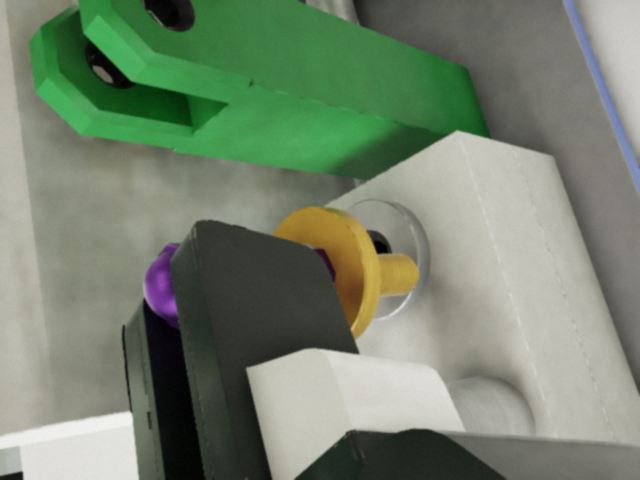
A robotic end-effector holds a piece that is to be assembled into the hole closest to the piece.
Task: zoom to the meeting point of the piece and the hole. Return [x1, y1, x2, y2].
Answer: [280, 170, 530, 420]
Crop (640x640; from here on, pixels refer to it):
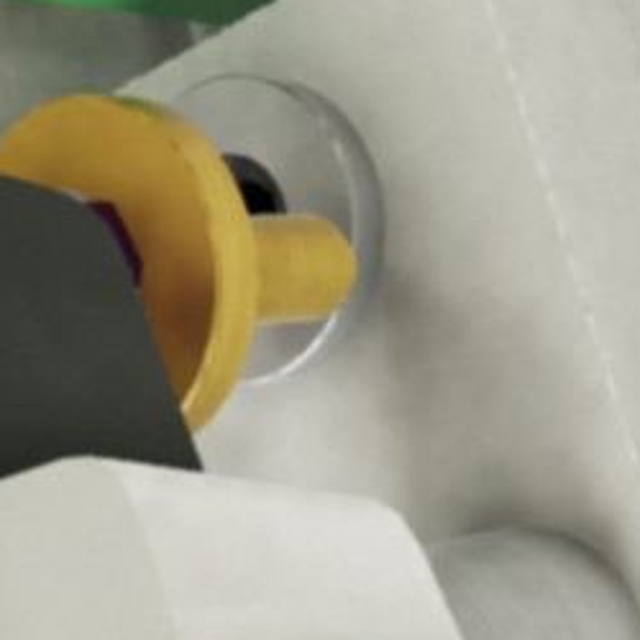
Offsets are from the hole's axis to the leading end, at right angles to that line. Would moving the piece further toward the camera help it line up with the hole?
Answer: No
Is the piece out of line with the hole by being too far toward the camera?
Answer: Yes
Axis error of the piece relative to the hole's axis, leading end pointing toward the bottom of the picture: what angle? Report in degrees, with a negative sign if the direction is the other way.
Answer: -1
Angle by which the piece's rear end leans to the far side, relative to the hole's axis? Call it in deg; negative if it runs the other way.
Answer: -1
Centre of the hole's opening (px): (228, 229)
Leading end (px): (331, 265)
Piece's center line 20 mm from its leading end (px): (158, 274)
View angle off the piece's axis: 36°
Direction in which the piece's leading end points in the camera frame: [0.69, 0.01, 0.72]
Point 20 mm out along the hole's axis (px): (56, 226)
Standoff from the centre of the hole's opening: 0.0034 m
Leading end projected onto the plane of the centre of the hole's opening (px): (358, 265)
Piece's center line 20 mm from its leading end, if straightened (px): (155, 267)
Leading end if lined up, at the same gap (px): (202, 228)
